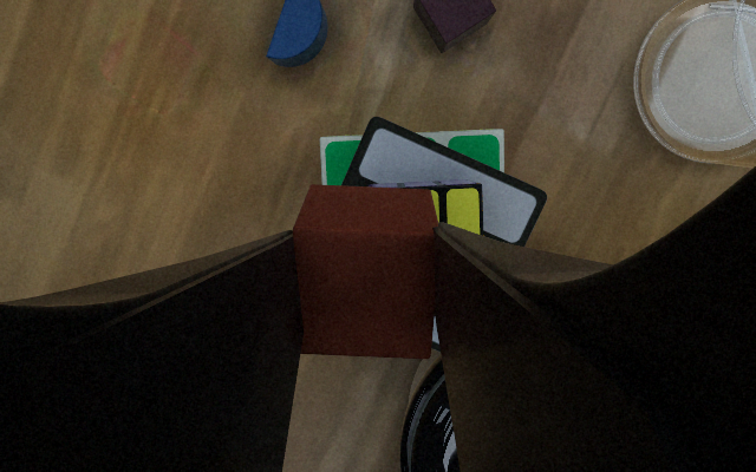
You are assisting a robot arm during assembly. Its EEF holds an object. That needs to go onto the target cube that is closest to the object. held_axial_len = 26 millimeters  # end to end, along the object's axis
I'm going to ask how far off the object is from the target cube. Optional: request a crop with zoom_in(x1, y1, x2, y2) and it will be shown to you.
zoom_in(170, 10, 560, 400)
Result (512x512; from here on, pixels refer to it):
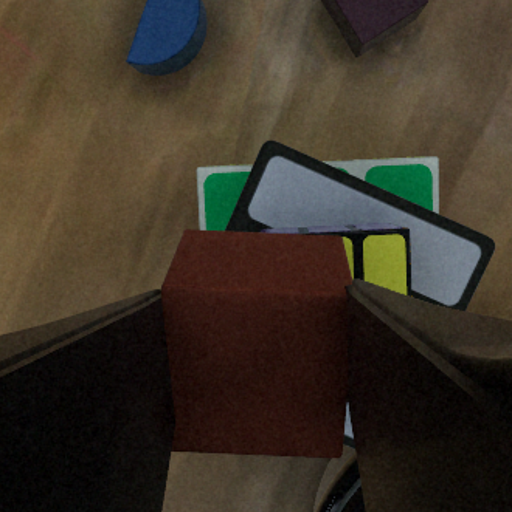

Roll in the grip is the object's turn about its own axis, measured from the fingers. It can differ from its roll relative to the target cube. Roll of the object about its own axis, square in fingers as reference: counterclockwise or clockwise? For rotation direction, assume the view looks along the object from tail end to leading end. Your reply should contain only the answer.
Clockwise

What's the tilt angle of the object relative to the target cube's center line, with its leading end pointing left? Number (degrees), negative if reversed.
0.6

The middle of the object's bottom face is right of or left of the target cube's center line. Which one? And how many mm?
Left, 12.9 mm

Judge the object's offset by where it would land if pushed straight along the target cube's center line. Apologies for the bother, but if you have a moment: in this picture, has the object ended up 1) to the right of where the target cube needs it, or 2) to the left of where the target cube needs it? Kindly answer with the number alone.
2

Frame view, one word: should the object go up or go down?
down

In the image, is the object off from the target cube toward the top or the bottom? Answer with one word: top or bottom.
top

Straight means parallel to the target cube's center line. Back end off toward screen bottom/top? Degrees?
Toward screen bottom, 14.5°

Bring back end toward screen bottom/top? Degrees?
Toward screen top, 14.5°

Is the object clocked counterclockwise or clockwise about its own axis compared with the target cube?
Clockwise

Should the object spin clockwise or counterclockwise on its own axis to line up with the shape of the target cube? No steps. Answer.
Counterclockwise

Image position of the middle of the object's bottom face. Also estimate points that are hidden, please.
(260, 305)

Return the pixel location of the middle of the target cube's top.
(334, 310)

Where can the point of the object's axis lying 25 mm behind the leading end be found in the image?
(255, 375)

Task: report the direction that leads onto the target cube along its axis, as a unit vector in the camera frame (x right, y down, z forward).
[0.02, -0.13, 0.99]

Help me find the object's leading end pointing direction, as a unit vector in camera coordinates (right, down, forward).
[0.01, -0.37, 0.93]

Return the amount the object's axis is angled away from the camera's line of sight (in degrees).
22.6°

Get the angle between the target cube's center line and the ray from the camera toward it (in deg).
9.1°

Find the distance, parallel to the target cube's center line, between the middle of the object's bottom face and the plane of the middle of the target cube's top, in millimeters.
Unclear from nearly end-on: about 9 to 25 mm. A side view would settle it.

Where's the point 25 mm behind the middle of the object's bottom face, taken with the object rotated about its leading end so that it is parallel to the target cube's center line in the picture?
(253, 331)

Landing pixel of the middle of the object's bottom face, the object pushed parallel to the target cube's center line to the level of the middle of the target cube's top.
(263, 295)
